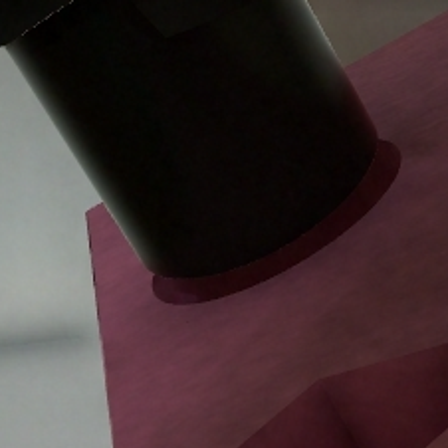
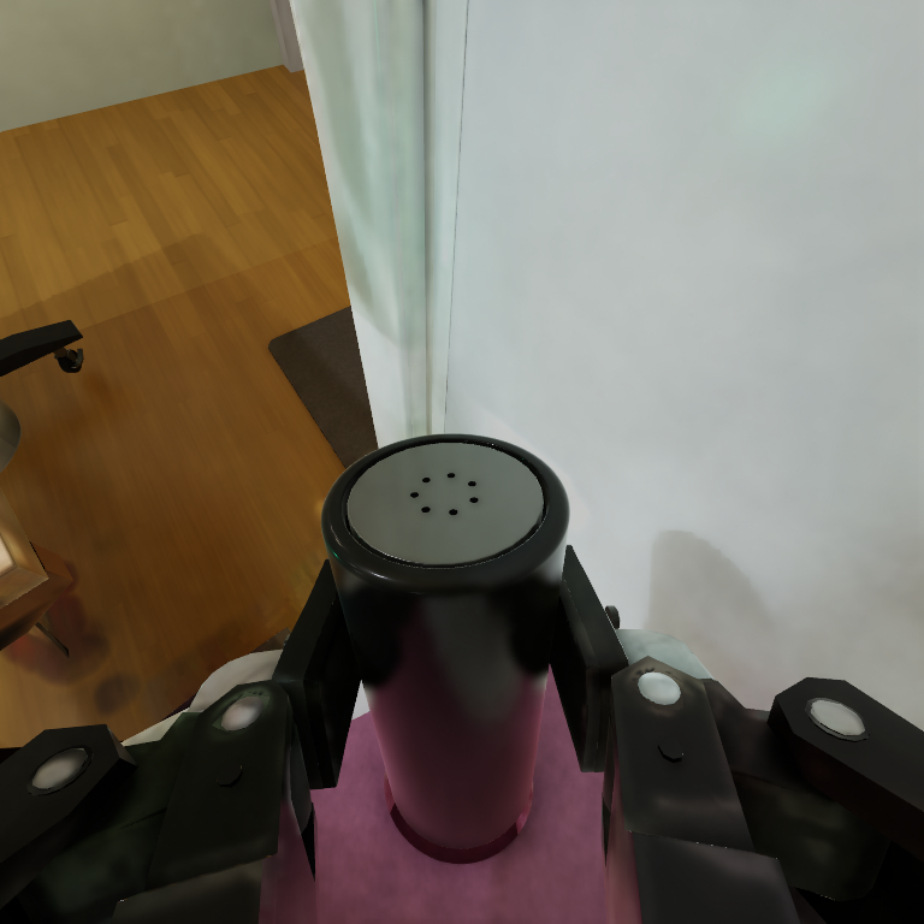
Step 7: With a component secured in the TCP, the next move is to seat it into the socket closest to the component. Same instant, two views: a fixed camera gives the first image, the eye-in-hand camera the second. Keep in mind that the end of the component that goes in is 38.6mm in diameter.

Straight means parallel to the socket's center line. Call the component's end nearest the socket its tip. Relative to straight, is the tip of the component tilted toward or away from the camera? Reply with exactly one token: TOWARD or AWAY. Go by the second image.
AWAY
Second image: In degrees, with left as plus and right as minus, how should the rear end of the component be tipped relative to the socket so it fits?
-5°
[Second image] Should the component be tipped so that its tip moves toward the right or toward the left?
Its tip should move toward the left.
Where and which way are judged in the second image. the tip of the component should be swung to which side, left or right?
left
